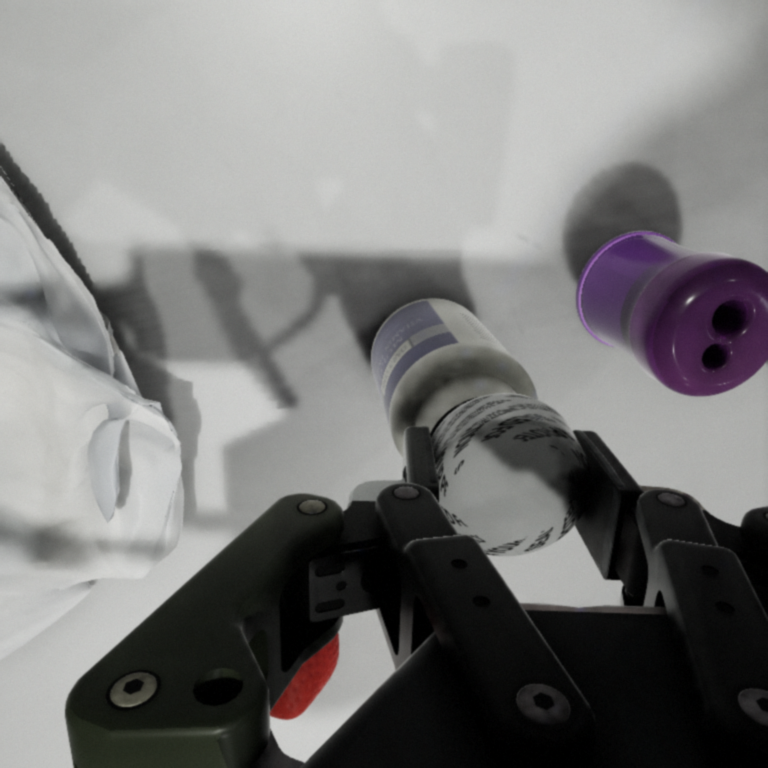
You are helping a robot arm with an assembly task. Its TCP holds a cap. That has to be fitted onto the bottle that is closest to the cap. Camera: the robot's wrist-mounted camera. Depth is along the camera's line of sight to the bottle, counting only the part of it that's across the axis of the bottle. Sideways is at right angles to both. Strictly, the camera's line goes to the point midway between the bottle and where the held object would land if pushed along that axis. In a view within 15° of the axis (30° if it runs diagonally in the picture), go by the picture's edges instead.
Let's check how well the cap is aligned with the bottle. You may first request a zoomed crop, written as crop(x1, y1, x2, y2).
crop(340, 290, 580, 530)
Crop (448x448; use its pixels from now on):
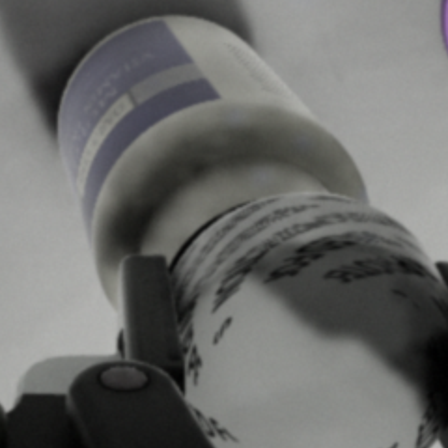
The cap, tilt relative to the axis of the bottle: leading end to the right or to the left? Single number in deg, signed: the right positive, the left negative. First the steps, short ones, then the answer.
Leading end at (297, 313)
10 mm back along its center line: (309, 351)
If it were straight, that would be at (319, 349)
The difference has a component of 9.7 px to the left
At about 7.47 px/mm, that's 9.7 / 7.47 = 1.3 mm
Its back end leans asin(1.3 / 10) = 7° that way, so its leading end points to the right
Answer: 7
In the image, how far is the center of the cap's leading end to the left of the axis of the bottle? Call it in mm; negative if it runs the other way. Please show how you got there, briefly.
Leading end at (297, 313), bottle at (269, 301)
Gap along the axis ≈ 6.5 mm
Pushed straight on, it lands at (285, 292)
Its miss has a component of 17.6 px to the right
Scale that way ≈ 6.81 px/mm
Offset = 17.6 / 6.81 = 2.6 mm
Answer: -2.6
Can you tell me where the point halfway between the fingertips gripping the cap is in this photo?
(291, 315)
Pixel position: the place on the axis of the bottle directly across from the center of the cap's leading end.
(282, 322)
